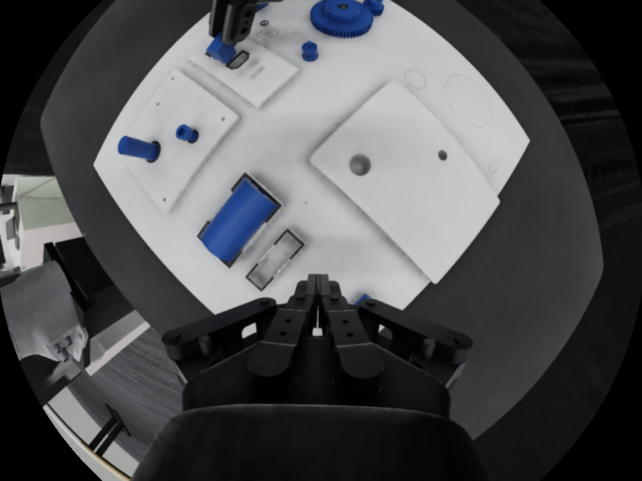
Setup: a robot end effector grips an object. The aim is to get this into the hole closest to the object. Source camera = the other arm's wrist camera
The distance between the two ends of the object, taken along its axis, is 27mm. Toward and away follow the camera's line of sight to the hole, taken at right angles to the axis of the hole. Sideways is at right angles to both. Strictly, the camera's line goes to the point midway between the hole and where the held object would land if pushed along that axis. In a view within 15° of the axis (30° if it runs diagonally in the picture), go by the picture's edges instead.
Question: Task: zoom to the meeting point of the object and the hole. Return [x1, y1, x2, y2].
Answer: [170, 10, 270, 110]
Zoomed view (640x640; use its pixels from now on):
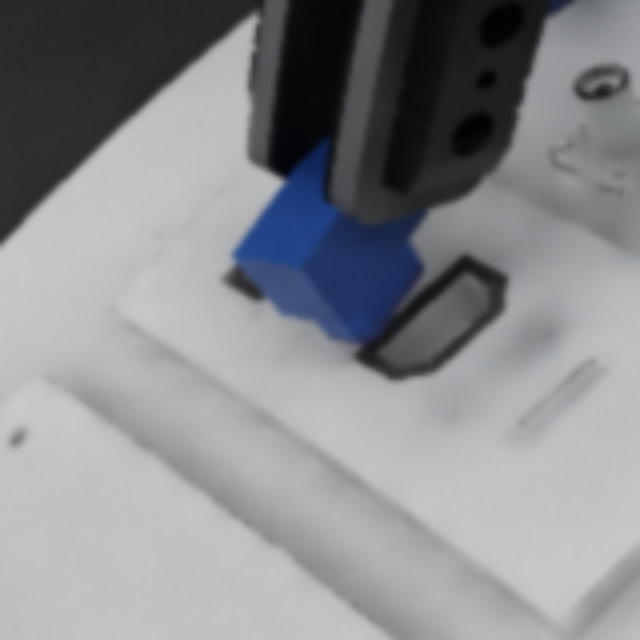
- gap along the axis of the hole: 8.0 mm
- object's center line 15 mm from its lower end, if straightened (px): (343, 241)
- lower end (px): (381, 298)
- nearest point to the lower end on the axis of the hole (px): (420, 293)

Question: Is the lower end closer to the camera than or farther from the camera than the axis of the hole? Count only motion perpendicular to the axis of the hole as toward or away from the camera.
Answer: farther

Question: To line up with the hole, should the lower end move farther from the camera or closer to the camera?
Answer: closer

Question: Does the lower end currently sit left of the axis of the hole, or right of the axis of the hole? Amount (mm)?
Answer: 5.0 mm left

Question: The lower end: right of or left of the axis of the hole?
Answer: left
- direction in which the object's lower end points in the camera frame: [0.01, -0.20, 0.98]
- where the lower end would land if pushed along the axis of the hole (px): (399, 326)
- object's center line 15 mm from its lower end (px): (342, 244)
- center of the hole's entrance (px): (438, 322)
